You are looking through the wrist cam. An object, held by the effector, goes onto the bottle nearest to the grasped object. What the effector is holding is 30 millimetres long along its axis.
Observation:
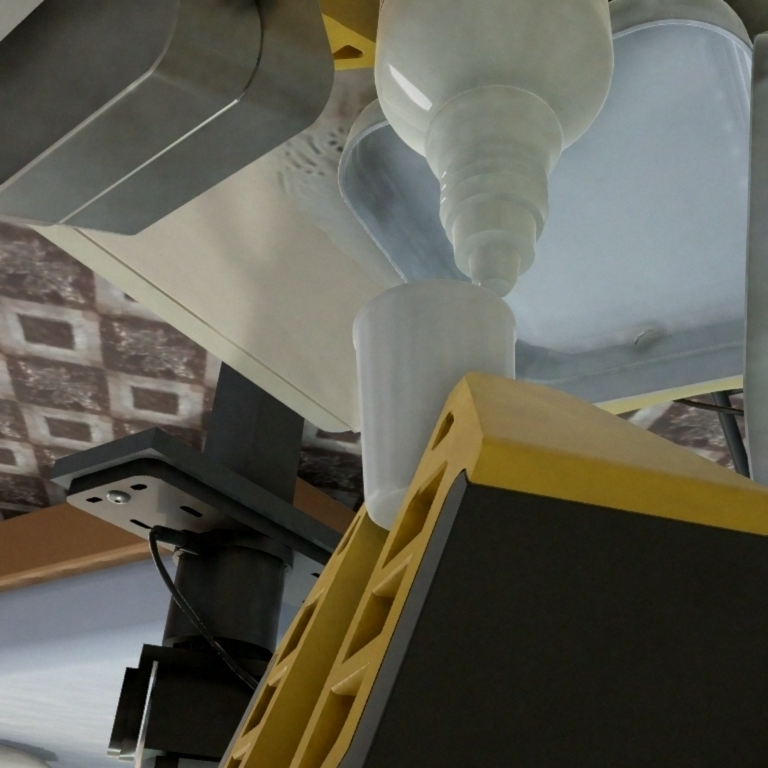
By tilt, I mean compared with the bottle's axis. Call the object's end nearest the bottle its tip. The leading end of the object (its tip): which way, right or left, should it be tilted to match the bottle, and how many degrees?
Right, 4°
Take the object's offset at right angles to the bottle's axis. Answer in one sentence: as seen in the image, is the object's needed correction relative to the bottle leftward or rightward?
Its needed correction is rightward.
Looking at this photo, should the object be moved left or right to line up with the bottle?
It should be moved right.
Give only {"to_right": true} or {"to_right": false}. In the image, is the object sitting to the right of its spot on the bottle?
{"to_right": false}
